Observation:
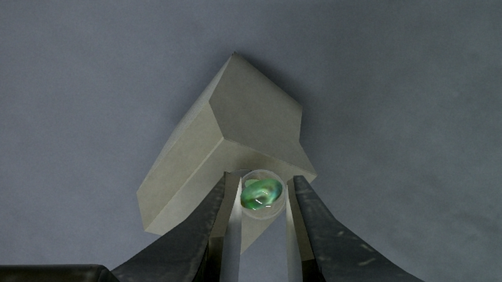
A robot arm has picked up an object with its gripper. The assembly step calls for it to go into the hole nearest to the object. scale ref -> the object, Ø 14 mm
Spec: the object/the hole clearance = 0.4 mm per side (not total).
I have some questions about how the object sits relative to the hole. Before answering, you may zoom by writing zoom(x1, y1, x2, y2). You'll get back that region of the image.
zoom(160, 110, 320, 270)
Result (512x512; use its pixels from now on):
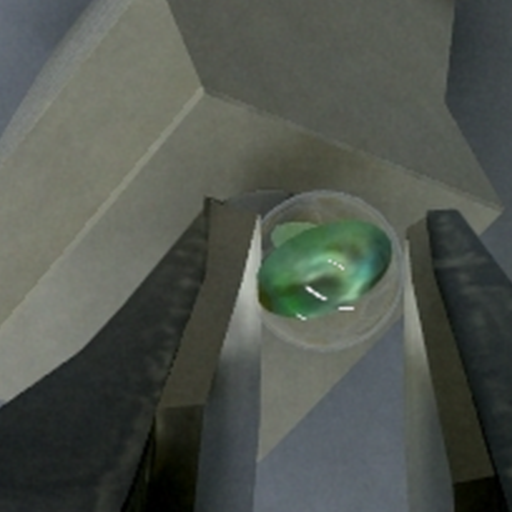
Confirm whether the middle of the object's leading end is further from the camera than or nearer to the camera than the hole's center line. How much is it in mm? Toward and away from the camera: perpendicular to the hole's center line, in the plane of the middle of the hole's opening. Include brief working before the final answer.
Leading end at (298, 212), hole at (248, 247)
Gap along the axis ≈ 4.6 mm
Pushed straight in, it lands at (283, 178)
Its miss has a component of 49.7 px nearer to the camera
Scale that way ≈ 7.06 px/mm
Offset = 49.7 / 7.06 = 7.0 mm
Answer: 7.0 mm nearer
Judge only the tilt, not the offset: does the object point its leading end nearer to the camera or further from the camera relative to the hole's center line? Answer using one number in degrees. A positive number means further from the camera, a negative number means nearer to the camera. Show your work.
Leading end at (298, 212)
10 mm back along its center line: (335, 296)
If it were straight, that would be at (334, 292)
The difference has a component of 4.5 px further from the camera
At about 7.17 px/mm, that's 4.5 / 7.17 = 0.6 mm
Its tail end leans asin(0.6 / 10) = 3° that way, so its leading end points nearer to the camera
Answer: -3
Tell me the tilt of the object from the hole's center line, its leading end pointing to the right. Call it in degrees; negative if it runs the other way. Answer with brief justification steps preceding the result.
Leading end at (298, 212)
10 mm back along its center line: (335, 296)
If it were straight, that would be at (334, 292)
The difference has a component of 0.1 px to the left
At about 11.59 px/mm, that's 0.1 / 11.59 = 0.0 mm
Its tail end leans asin(0.0 / 10) = 0° that way
Answer: 0
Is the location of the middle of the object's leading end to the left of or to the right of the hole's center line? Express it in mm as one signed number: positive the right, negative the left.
5.6
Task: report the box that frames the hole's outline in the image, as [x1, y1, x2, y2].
[172, 190, 322, 301]
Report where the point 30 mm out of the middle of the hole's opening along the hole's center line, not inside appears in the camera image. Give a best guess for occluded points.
(351, 502)
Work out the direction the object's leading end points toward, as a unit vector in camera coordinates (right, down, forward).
[-0.32, -0.69, 0.66]
